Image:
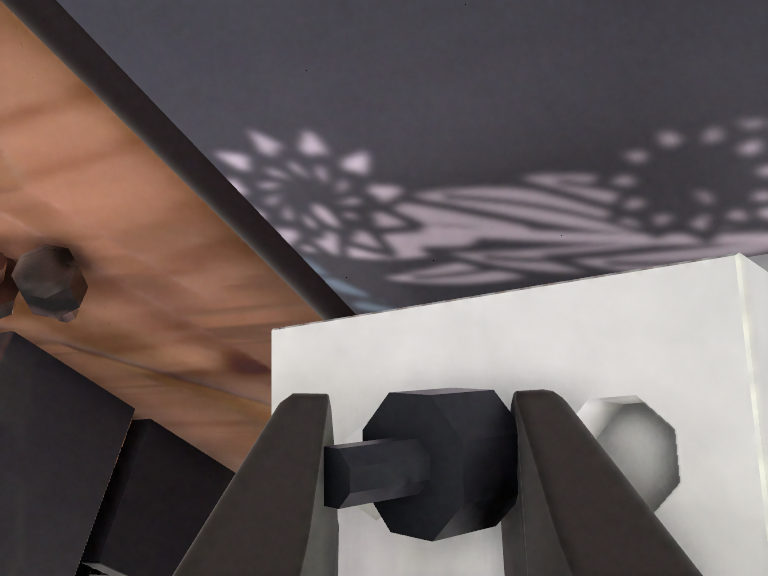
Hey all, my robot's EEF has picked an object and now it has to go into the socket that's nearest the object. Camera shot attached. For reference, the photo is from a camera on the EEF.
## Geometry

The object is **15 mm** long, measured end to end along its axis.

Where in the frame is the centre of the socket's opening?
(616, 458)

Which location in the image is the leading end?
(482, 453)

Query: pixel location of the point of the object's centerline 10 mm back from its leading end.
(383, 469)

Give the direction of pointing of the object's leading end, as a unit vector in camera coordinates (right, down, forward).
[0.73, 0.02, 0.68]

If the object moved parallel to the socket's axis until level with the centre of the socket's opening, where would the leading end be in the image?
(592, 455)

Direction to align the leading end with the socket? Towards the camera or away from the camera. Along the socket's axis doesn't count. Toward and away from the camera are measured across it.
Towards

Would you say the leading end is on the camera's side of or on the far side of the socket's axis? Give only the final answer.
Far side

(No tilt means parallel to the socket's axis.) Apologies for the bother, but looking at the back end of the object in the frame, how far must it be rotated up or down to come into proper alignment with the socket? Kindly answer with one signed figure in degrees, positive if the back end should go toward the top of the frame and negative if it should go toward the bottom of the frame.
+6.4°

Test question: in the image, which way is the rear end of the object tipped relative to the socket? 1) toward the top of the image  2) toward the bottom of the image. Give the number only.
2

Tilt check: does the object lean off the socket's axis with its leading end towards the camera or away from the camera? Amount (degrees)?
Towards, 11.0°

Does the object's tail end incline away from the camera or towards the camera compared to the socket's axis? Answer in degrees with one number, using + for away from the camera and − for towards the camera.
11.0

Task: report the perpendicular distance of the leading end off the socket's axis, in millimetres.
2.3 mm
